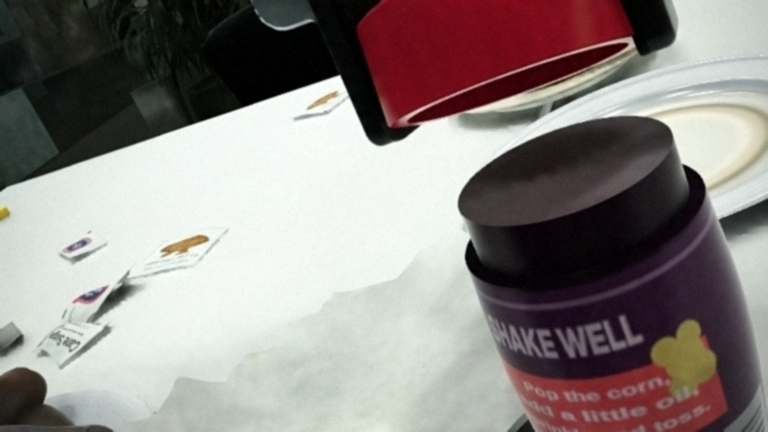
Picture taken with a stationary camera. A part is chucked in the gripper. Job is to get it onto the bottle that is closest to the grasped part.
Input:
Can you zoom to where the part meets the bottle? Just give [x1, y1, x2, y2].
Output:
[320, 0, 750, 430]
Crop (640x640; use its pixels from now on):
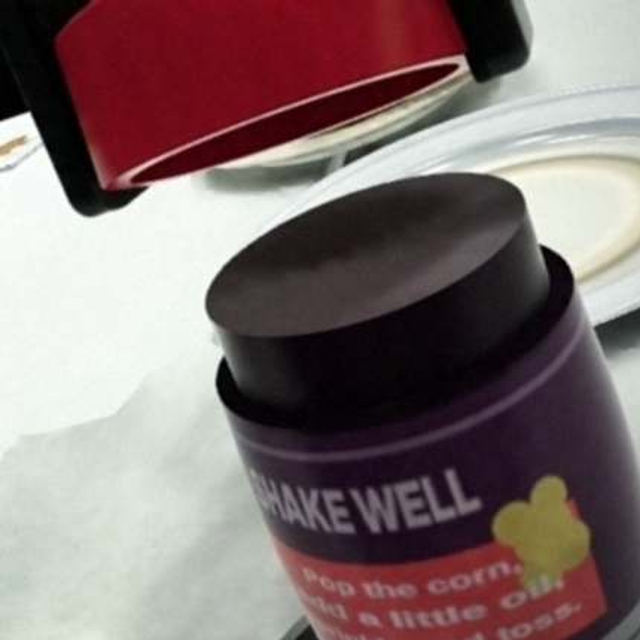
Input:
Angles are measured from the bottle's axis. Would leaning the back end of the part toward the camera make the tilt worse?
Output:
No
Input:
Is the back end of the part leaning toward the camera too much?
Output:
No
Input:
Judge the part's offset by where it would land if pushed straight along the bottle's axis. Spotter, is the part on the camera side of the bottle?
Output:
No
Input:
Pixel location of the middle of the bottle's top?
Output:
(358, 249)
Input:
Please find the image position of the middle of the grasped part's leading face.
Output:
(291, 126)
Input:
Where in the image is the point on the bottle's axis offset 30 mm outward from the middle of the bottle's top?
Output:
(278, 31)
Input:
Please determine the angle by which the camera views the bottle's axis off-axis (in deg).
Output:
68°
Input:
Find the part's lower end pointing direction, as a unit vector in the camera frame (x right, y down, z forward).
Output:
[0.32, 0.95, 0.00]
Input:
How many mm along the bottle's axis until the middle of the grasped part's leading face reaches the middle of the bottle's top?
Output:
18 mm
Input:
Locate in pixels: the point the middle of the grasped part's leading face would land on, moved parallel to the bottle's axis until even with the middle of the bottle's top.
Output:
(337, 251)
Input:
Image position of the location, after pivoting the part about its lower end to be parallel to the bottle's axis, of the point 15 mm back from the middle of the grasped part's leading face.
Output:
(249, 14)
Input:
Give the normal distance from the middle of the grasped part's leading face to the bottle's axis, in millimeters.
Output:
3 mm
